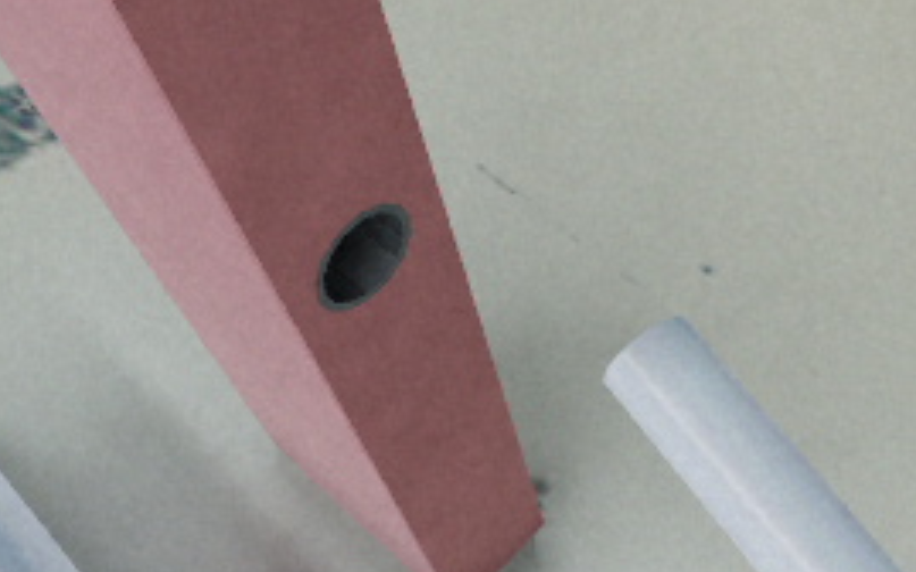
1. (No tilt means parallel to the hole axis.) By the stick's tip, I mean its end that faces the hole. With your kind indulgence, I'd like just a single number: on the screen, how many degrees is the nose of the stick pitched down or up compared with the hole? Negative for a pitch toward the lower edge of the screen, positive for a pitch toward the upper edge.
+13.2°

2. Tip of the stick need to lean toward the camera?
No

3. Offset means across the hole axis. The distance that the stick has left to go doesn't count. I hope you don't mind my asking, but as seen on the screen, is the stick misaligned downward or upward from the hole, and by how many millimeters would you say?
Upward, 7.7 mm
